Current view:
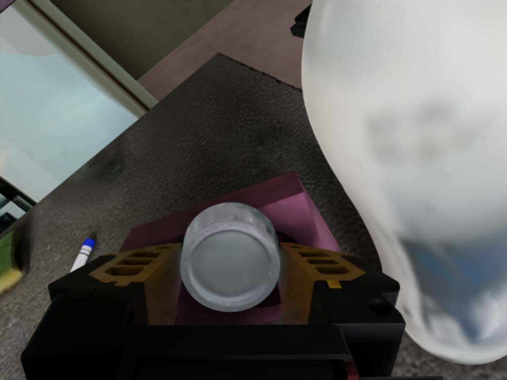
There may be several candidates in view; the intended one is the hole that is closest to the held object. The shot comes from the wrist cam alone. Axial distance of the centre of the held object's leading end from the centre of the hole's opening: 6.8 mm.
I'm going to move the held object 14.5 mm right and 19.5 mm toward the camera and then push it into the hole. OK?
No. That move goes the wrong way. Swing the held object's back end 8° away from the camera, pivoting on its leading end. Shift the held object 14.5 mm right and 19.5 mm away from the camera. Then guide it straight in.
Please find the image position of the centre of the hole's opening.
(260, 270)
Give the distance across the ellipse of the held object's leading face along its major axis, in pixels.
95
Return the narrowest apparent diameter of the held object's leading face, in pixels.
87
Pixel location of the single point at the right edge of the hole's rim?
(308, 268)
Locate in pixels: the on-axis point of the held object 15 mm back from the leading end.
(230, 260)
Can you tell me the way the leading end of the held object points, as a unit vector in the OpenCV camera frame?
[-0.05, -0.25, 0.97]
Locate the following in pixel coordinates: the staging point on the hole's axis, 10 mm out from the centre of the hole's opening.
(262, 282)
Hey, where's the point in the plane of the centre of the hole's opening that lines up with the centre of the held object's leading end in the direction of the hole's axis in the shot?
(231, 239)
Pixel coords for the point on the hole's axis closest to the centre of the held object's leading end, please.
(261, 278)
